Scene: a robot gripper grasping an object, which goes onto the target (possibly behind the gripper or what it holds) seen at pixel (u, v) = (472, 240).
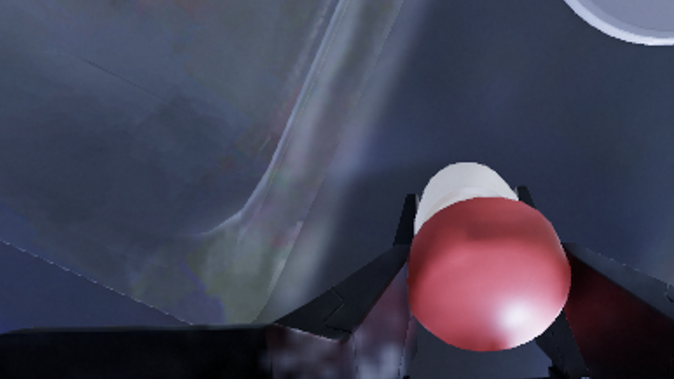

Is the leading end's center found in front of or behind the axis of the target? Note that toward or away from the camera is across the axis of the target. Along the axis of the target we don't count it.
Behind
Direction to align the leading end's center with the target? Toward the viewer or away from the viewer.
Toward
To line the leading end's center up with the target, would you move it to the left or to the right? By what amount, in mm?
2 mm left
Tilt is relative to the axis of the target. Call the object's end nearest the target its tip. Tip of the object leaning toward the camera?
Yes
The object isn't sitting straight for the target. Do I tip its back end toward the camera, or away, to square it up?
Toward
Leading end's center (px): (484, 260)
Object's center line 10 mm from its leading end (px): (488, 286)
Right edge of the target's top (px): (525, 229)
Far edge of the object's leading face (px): (496, 311)
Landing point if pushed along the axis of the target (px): (480, 244)
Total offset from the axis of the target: 3 mm
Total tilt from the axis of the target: 22°
